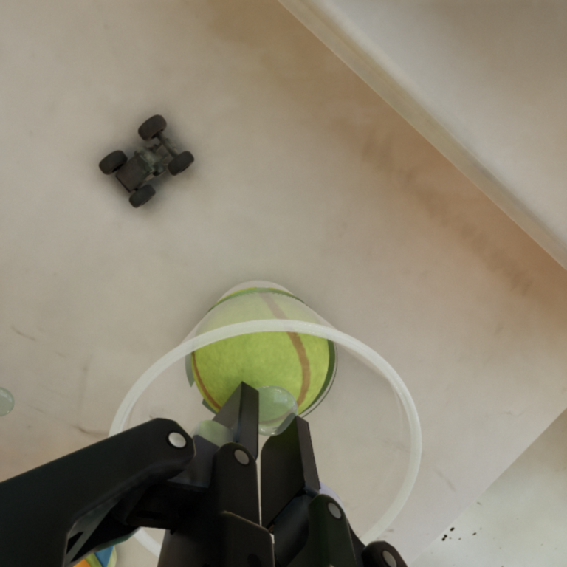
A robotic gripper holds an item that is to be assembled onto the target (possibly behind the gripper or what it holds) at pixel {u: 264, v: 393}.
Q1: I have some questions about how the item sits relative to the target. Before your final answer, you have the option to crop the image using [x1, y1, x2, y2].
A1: [220, 350, 320, 450]
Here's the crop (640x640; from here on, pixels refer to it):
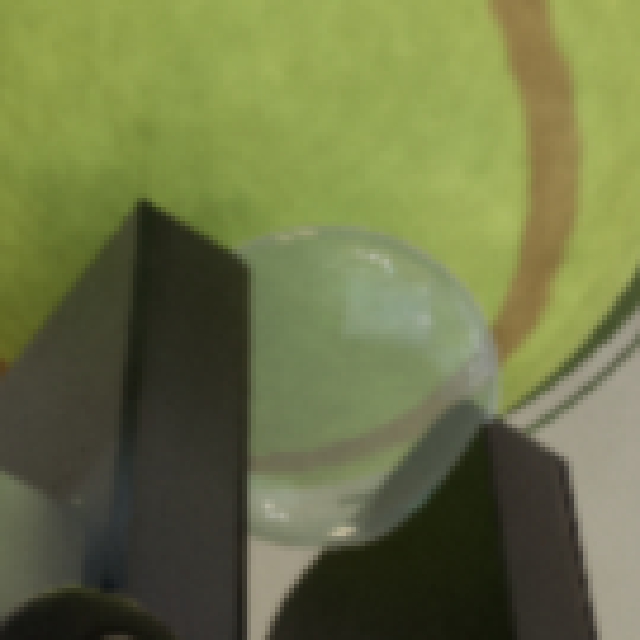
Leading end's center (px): [321, 358]
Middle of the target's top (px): [283, 276]
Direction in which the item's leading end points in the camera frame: [-0.06, -0.27, 0.96]
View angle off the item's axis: 33°
